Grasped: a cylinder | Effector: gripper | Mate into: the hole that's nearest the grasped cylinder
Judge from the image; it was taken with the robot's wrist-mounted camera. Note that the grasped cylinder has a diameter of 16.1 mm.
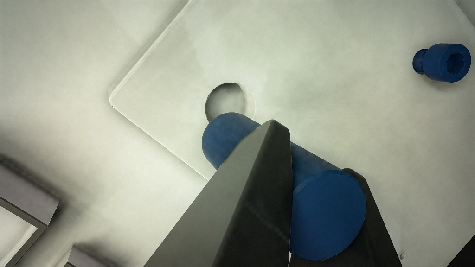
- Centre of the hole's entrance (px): (230, 108)
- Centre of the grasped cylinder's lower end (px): (229, 140)
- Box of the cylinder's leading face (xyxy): [201, 111, 256, 168]
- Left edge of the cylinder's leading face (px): (201, 143)
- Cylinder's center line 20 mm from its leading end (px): (257, 162)
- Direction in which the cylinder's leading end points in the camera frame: [-0.34, -0.24, 0.91]
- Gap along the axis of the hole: 21.7 mm
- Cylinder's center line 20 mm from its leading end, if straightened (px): (248, 162)
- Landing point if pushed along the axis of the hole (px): (215, 124)

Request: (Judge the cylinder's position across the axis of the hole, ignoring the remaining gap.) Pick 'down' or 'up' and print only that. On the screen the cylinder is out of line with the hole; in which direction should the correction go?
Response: up

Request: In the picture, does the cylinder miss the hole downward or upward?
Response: It misses downward in the picture.

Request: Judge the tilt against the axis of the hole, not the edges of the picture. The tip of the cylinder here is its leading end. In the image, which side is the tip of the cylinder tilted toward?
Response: Left

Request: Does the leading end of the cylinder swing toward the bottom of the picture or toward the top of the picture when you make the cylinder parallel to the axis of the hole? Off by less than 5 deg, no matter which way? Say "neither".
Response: neither

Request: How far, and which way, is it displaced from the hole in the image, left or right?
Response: 5.3 mm left

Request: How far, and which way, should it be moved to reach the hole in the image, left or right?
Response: 5.3 mm right
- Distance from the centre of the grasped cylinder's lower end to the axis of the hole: 7.4 mm
